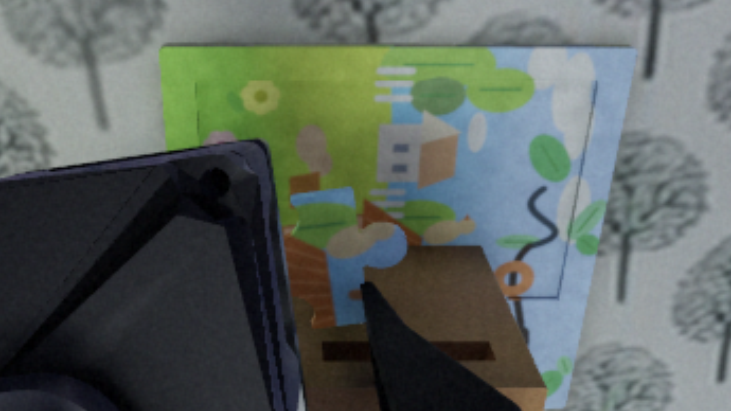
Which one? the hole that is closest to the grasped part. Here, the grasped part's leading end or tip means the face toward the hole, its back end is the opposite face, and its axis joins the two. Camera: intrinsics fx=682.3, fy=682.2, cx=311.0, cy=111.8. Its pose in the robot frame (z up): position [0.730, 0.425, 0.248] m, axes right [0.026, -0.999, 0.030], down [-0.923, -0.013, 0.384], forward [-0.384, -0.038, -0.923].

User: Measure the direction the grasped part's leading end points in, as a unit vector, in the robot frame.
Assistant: [-0.99, -0.14, -0.04]

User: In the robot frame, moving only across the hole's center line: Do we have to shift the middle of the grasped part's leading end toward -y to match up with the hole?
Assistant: yes

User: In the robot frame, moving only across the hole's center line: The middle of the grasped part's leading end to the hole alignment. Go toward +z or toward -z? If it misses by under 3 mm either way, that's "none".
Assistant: none

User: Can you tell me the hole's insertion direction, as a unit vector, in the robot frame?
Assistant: [-1.00, 0.00, 0.00]

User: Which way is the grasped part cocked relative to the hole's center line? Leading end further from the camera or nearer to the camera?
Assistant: further

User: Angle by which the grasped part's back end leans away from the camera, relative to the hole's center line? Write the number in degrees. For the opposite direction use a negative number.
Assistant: -3

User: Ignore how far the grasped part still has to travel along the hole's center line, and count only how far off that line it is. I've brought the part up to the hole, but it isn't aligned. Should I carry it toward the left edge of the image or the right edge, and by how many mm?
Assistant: The right edge, 32 mm

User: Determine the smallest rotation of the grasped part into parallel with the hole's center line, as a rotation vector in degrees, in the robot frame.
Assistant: [0, 2, -8]

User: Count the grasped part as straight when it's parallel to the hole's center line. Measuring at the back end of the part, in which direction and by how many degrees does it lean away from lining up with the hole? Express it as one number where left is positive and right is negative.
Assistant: +8°

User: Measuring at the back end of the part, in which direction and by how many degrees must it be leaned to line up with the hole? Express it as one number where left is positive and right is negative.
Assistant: -8°

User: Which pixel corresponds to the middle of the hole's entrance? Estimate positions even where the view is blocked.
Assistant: (408, 351)

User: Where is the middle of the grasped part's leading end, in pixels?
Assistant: (293, 329)

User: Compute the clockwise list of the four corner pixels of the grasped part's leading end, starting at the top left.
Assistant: (217, 335), (368, 318), (369, 323), (217, 341)

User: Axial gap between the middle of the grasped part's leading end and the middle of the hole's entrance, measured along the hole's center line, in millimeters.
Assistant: 6 mm

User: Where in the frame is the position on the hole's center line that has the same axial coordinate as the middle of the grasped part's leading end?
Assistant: (409, 333)

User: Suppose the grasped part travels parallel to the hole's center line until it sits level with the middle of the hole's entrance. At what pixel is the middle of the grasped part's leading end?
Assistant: (292, 347)
